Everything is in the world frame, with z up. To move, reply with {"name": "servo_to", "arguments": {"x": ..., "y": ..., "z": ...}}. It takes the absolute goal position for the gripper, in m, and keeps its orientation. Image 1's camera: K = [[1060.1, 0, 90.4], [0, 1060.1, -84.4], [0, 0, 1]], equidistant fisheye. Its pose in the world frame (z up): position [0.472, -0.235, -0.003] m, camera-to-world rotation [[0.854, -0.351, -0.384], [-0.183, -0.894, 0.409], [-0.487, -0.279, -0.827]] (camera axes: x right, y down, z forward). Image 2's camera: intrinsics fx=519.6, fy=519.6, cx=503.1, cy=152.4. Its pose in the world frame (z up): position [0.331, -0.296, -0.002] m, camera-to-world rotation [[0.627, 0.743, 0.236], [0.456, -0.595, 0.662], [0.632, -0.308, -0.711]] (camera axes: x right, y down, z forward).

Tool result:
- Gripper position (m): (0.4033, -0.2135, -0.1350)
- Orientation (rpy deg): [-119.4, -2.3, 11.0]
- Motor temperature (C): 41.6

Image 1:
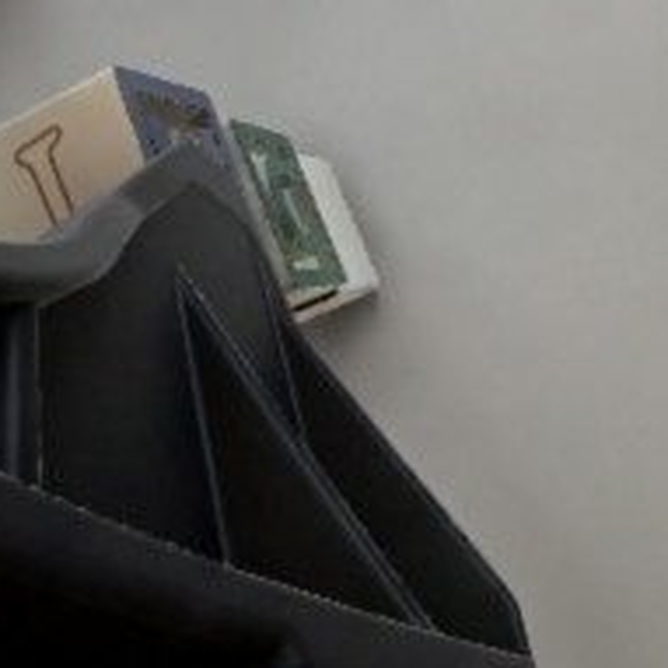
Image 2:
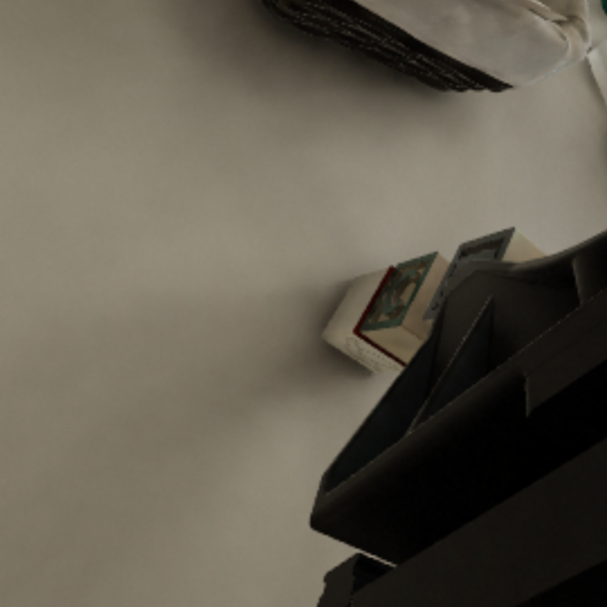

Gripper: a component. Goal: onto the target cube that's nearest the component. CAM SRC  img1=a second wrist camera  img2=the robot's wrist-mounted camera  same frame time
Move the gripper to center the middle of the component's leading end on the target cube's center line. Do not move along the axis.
{"name": "servo_to", "arguments": {"x": 0.4019, "y": -0.2155, "z": -0.1350}}
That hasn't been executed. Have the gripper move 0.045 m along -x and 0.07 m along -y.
{"name": "servo_to", "arguments": {"x": 0.3583, "y": -0.2835, "z": -0.1350}}
